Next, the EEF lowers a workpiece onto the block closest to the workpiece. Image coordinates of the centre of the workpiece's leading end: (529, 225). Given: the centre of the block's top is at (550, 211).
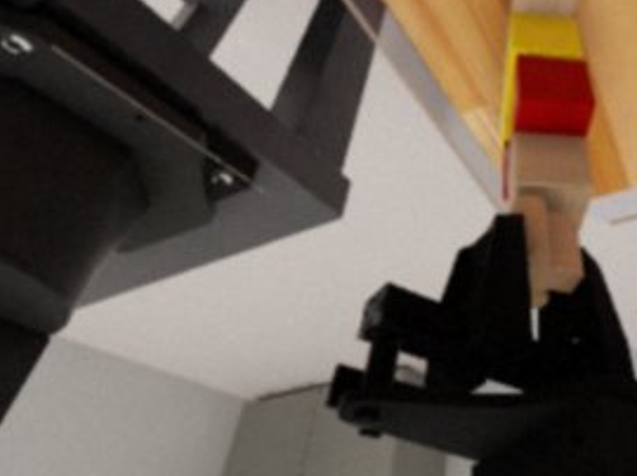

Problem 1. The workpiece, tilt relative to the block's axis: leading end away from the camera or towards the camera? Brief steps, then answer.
If it were straight, the workpiece would be seen about 54° from end-on
It's seen about 48° from end-on
Its tail end leans 54 - 48 = 6° towards the camera, so its leading end points away from the camera
=> away

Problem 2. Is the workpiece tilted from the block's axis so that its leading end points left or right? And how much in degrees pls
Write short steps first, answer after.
Leading end at (529, 225)
20 mm back along its center line: (531, 269)
If it were straight, that would be at (532, 273)
The difference has a component of 1.0 px left
At about 2.95 px/mm, that's 1.0 / 2.95 = 0.3 mm
Its tail end leans asin(0.3 / 20) = 1° that way, so its leading end points right
=> right, 1°

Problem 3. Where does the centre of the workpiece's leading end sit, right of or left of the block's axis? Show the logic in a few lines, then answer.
Leading end at (529, 225), block at (550, 211)
Gap along the axis ≈ 7.9 mm
Pushed straight on, it lands at (528, 208)
Its miss has a component of 21.2 px left
Scale that way ≈ 2.63 px/mm
Offset = 21.2 / 2.63 = 8.1 mm
=> left
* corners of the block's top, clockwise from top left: (516, 185), (595, 189), (579, 234), (508, 232)
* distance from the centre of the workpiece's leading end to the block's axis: 8.5 mm
